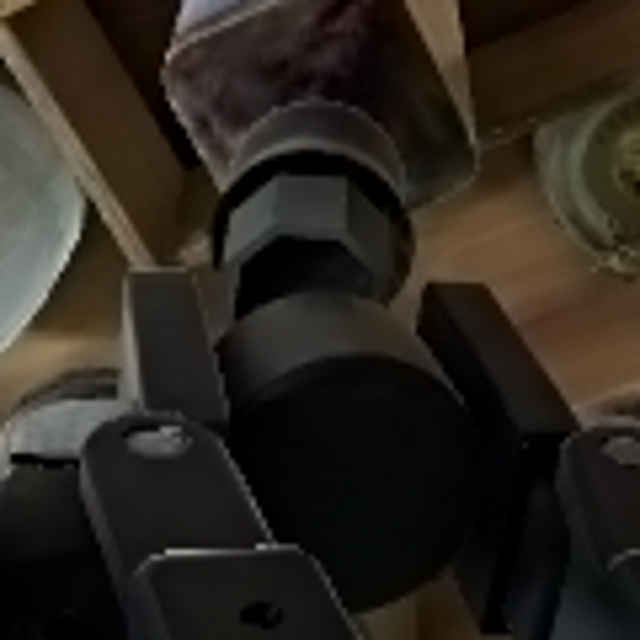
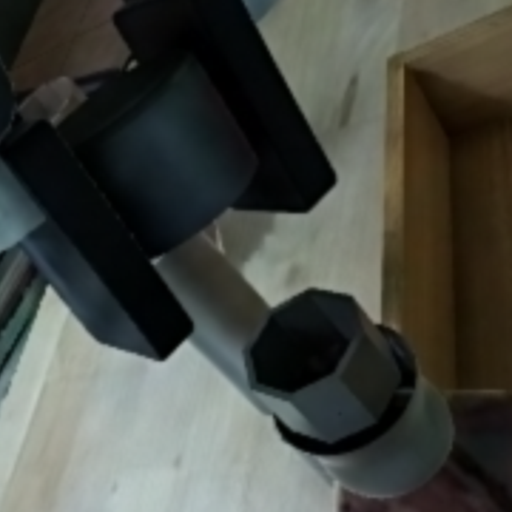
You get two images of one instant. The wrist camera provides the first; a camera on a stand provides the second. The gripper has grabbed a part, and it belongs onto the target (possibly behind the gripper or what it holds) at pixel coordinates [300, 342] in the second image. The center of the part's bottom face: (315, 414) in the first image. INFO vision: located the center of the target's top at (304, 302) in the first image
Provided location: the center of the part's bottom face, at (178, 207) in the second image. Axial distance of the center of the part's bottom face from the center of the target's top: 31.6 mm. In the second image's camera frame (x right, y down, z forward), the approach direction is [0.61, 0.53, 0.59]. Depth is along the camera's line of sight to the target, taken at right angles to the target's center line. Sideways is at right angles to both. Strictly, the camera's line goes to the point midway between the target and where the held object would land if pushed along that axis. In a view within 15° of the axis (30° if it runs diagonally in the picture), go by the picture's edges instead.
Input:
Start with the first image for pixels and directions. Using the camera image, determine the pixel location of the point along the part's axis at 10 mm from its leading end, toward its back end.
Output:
(333, 457)
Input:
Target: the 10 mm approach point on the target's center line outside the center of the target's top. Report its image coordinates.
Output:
(300, 346)
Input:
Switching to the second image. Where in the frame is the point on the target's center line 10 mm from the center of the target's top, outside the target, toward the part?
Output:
(270, 308)
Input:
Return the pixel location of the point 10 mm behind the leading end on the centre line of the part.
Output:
(139, 153)
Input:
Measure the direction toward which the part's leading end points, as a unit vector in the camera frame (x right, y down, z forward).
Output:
[0.58, 0.72, 0.39]
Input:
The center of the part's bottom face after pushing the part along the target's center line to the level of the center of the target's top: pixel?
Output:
(282, 324)
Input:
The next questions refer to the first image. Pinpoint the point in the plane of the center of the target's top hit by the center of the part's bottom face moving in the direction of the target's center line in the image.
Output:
(326, 264)
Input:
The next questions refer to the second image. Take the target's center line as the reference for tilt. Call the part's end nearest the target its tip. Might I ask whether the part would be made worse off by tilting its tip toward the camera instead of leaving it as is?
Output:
Yes
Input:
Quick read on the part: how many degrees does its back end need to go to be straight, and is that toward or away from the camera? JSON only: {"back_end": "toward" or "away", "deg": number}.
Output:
{"back_end": "toward", "deg": 15}
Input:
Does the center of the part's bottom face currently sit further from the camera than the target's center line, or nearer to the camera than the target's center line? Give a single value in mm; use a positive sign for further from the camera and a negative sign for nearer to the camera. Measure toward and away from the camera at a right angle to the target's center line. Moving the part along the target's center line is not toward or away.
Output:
6
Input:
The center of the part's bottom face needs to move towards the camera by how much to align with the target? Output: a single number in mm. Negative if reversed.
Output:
6
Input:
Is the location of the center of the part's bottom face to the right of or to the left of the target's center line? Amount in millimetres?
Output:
0 mm
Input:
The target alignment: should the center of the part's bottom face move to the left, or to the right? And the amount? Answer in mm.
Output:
0 mm
